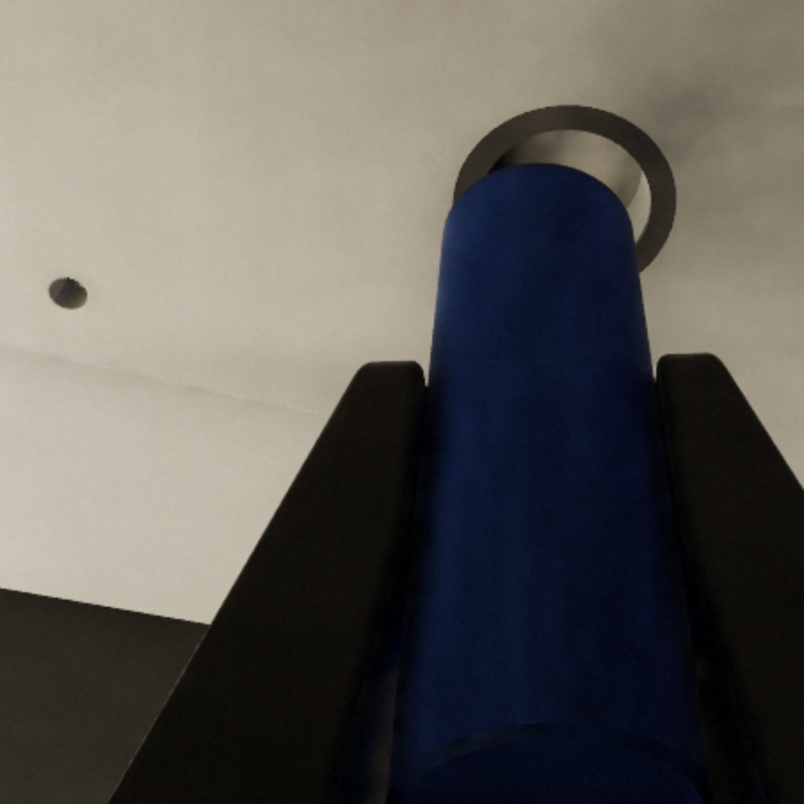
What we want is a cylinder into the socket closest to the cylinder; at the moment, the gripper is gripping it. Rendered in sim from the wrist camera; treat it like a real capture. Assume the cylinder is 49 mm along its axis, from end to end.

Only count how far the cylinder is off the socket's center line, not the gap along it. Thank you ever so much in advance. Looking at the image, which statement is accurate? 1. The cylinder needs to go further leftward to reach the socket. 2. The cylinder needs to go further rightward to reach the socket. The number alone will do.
2
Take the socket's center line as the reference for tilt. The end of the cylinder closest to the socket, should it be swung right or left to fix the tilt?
It should be swung left.
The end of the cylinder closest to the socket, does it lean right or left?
It leans right.
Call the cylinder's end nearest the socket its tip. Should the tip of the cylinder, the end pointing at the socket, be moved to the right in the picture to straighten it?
No
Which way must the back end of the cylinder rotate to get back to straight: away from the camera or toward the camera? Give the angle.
Toward the camera, 5°
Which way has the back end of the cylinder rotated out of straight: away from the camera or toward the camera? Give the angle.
Away from the camera, 5°
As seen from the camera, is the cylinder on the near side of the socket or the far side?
near
